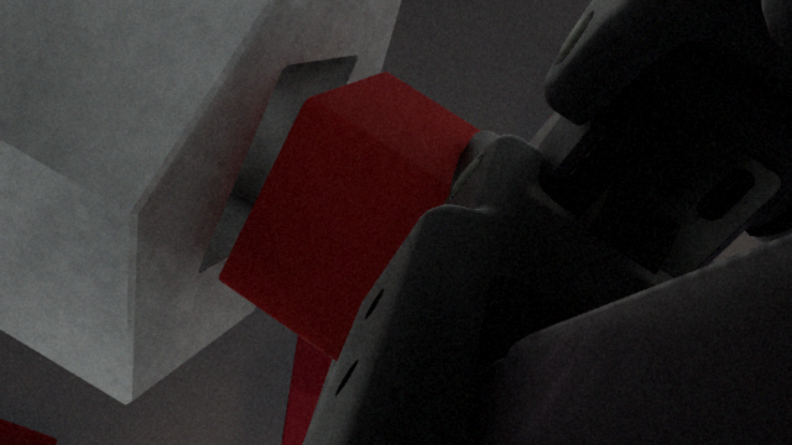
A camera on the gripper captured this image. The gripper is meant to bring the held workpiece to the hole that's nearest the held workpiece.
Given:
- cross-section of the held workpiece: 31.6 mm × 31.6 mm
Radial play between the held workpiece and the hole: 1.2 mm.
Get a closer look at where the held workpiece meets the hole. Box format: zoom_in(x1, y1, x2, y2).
zoom_in(100, 0, 510, 410)
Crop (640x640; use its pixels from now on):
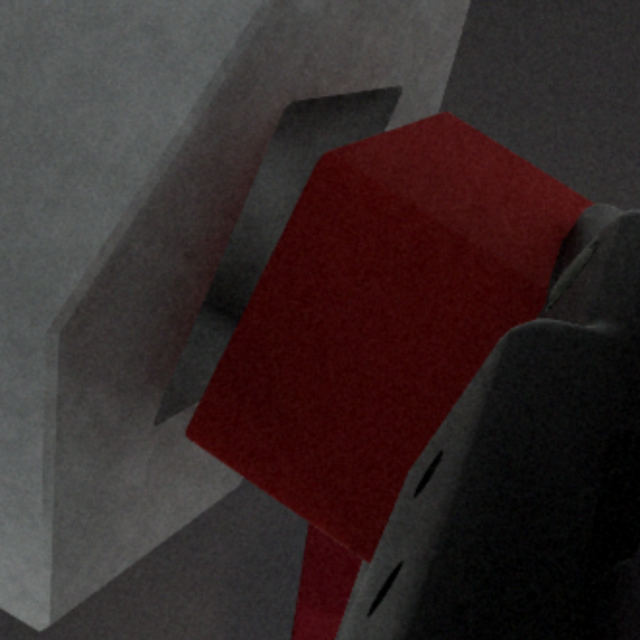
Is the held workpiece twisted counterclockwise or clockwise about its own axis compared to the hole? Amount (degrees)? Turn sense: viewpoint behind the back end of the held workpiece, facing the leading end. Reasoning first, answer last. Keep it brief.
Across its leading end, its midline runs from (257, 390) to (391, 127)
Matched to the hole, that would run from (252, 394) to (396, 126)
So it's rolled about 5° counterclockwise
Final answer: 5 degrees counterclockwise
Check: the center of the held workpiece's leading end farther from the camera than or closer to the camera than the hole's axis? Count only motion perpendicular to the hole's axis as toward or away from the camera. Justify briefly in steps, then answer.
Leading end at (321, 264), hole at (286, 244)
Gap along the axis ≈ 5.2 mm
Pushed straight in, it lands at (276, 240)
Its miss has a component of 11.6 px closer to the camera
Scale that way ≈ 2.79 px/mm
Offset = 11.6 / 2.79 = 4.2 mm
Final answer: Closer
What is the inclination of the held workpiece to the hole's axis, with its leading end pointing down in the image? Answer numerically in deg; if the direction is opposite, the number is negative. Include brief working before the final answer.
Leading end at (321, 264)
10 mm back along its center line: (405, 319)
If it were straight, that would be at (409, 312)
The difference has a component of 8.4 px down in the image
At about 10.26 px/mm, that's 8.4 / 10.26 = 0.8 mm
Its back end leans asin(0.8 / 10) = 5° that way, so its leading end points up in the image
Final answer: -5
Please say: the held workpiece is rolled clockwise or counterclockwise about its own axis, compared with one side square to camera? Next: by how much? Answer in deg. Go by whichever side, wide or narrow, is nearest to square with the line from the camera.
24 degrees counterclockwise
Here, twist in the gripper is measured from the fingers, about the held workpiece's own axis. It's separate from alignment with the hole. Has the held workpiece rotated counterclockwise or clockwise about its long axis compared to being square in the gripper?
Counterclockwise
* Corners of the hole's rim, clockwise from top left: (286, 102), (405, 84), (287, 351), (149, 429)
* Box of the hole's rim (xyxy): [149, 84, 405, 429]
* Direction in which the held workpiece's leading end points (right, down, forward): [-0.83, -0.54, 0.15]
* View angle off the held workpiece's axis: 75 degrees
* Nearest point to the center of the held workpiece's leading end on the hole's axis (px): (331, 268)
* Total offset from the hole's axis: 4.1 mm
